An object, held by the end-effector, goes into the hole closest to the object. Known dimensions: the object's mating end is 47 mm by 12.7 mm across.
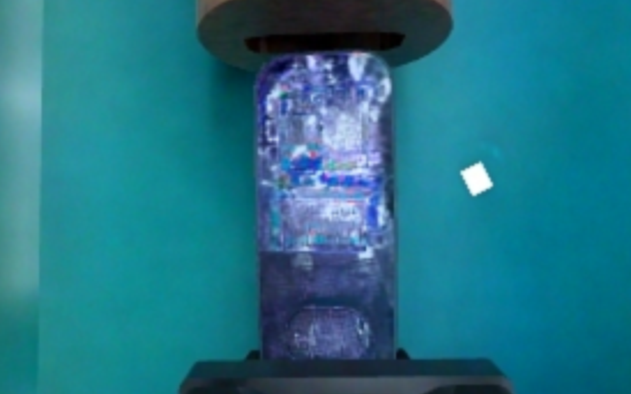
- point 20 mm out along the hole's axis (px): [325, 103]
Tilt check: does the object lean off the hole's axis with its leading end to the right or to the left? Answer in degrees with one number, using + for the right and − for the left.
1
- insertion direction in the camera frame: [-0.02, -1.00, 0.04]
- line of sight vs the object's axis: 76°
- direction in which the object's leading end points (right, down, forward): [-0.02, -1.00, -0.03]
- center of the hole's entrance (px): [324, 43]
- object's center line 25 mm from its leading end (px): [324, 128]
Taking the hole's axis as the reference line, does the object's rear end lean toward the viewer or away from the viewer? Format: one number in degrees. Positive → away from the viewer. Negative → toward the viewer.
4
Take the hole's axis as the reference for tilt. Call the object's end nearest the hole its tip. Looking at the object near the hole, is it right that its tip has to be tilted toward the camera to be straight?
No
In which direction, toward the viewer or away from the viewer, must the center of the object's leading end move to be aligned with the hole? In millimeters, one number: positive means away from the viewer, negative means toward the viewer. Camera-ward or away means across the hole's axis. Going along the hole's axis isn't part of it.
-2.4
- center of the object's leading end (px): [323, 54]
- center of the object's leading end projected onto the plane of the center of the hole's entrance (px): [323, 45]
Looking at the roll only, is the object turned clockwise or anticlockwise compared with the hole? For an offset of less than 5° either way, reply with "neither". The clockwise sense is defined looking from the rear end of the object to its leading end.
anticlockwise
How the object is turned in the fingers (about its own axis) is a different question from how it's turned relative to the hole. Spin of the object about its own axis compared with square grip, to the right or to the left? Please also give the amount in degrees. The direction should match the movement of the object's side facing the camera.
9° left
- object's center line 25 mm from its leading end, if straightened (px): [325, 127]
